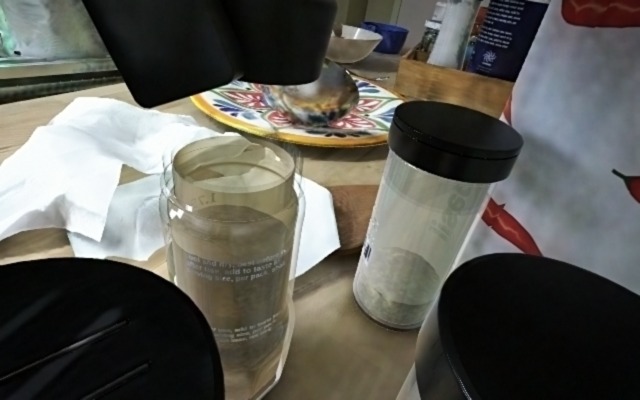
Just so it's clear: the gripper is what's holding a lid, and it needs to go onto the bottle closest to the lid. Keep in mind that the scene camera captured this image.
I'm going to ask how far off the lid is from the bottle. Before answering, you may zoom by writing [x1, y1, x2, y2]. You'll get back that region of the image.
[90, 0, 420, 330]
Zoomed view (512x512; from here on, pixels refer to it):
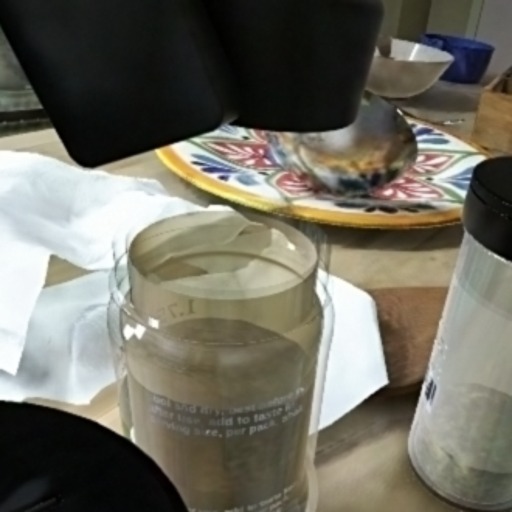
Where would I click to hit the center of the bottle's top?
[226, 239]
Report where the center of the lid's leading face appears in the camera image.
[228, 83]
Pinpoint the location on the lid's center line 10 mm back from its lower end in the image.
[236, 12]
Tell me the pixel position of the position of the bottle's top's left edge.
[112, 234]
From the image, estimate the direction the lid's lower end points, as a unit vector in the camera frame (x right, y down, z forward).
[-0.24, 0.81, 0.54]
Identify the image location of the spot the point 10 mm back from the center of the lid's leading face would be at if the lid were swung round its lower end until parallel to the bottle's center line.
[229, 10]
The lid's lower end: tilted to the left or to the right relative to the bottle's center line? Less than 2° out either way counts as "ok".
left
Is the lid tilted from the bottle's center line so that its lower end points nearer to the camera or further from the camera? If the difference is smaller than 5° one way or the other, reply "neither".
neither
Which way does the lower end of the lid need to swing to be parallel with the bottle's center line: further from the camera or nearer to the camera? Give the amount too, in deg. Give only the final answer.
1° nearer
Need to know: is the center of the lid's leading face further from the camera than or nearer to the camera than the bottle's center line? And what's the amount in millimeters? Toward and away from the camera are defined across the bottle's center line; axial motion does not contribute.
1.9 mm further
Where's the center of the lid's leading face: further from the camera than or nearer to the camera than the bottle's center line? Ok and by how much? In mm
1.9 mm further
